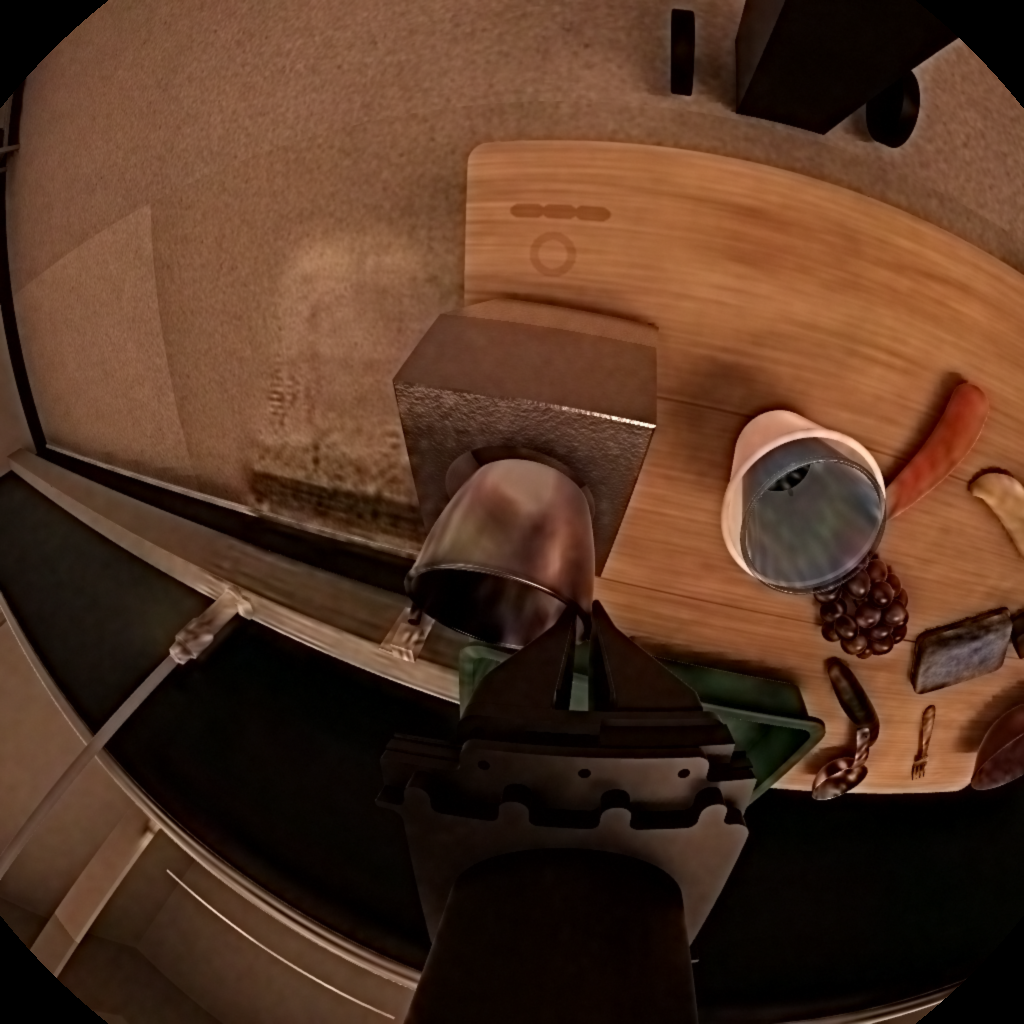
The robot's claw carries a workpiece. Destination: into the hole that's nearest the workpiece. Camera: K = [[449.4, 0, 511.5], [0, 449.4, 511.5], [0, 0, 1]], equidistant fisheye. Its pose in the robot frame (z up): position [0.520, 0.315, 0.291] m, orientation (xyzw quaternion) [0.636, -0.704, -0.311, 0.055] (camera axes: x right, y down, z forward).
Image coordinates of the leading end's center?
(528, 497)

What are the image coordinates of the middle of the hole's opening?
(518, 501)

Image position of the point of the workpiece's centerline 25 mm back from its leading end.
(515, 544)

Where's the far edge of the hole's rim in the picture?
(507, 540)

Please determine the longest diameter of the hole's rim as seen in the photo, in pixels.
154

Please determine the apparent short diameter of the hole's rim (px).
93

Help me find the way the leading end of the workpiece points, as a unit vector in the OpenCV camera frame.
[0.24, -0.79, 0.56]

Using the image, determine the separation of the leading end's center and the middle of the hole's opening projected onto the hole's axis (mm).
5

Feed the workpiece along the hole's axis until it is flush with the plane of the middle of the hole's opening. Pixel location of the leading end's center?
(530, 489)

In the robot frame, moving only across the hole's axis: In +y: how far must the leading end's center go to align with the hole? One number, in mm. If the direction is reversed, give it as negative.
9

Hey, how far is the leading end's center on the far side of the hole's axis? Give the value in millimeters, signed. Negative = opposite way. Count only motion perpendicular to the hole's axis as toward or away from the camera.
-11

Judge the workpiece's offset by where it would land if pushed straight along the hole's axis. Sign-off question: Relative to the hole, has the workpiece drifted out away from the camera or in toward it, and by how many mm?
In toward the camera, 11 mm

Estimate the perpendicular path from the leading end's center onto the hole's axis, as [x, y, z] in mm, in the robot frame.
[-8.0, 8.5, -3.1]

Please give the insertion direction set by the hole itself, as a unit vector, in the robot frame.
[0.36, -0.01, -0.93]

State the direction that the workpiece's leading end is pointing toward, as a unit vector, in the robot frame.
[0.37, -0.01, -0.93]

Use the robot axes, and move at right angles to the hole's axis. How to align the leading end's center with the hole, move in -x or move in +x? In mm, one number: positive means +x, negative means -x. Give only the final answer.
-8

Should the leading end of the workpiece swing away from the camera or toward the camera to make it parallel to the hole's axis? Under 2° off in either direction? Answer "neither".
neither
